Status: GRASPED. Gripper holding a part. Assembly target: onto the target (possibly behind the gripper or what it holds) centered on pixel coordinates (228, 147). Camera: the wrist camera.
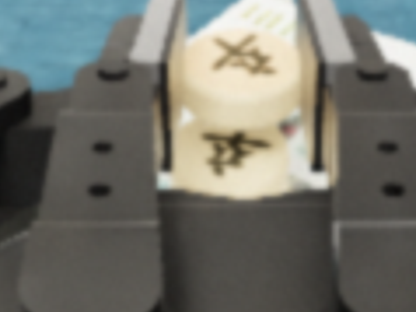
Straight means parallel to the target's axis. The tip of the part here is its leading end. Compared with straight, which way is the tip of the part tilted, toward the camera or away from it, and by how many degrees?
Toward the camera, 6°

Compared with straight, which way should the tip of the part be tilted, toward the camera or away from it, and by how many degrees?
Away from the camera, 6°

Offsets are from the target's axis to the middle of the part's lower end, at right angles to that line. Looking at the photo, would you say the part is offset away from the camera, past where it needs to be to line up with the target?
Yes

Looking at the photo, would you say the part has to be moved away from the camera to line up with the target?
No

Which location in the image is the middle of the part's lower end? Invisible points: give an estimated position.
[241, 95]

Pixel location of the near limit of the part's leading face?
[242, 135]

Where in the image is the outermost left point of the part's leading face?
[180, 95]

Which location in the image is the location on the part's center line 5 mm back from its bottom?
[241, 77]

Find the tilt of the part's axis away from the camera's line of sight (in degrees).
52

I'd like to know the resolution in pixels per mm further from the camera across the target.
3.4

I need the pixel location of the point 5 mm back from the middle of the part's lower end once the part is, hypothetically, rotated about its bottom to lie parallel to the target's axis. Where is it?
[241, 78]

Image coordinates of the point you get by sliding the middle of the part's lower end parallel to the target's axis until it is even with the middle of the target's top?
[241, 126]
